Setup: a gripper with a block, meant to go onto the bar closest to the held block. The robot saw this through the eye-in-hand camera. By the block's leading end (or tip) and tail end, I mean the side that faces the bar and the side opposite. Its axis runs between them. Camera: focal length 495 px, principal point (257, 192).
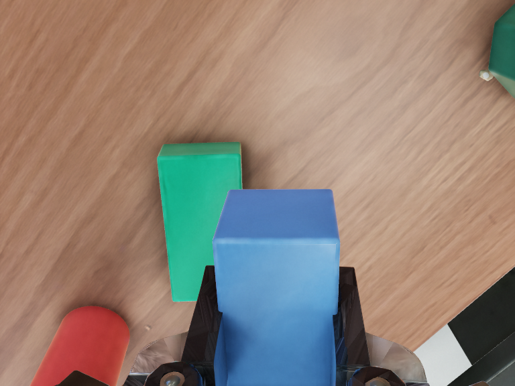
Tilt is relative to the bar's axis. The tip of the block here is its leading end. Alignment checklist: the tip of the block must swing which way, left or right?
left

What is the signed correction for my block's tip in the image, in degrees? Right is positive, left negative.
-6°

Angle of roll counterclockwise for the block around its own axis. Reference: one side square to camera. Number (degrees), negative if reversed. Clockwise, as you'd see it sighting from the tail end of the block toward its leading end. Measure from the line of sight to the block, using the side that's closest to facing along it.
3

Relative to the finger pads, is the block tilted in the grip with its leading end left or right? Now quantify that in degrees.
Right, 1 deg

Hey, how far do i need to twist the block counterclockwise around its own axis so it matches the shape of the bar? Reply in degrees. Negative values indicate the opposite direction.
-1

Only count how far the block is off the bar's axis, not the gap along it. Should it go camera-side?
No.

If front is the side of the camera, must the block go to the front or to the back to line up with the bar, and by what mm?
To the back, 2.9 mm.

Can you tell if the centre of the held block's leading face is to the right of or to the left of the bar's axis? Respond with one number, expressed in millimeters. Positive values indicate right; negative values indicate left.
25.7

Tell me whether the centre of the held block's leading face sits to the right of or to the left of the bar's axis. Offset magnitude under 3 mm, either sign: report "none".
Right

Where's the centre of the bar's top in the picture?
(204, 233)

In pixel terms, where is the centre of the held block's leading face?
(281, 277)

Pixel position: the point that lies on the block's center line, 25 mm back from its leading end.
(278, 333)

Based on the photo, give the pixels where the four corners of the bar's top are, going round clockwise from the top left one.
(154, 156), (241, 153), (246, 300), (171, 303)

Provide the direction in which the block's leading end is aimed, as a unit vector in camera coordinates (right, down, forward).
[0.07, -0.42, 0.90]

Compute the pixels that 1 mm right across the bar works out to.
2.8

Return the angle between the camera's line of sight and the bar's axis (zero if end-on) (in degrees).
30 deg

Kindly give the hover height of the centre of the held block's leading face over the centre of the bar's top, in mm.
31.9 mm

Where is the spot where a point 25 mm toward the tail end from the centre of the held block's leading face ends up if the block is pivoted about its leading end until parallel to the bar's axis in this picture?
(289, 333)

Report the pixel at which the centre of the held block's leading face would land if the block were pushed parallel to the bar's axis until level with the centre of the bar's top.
(275, 226)
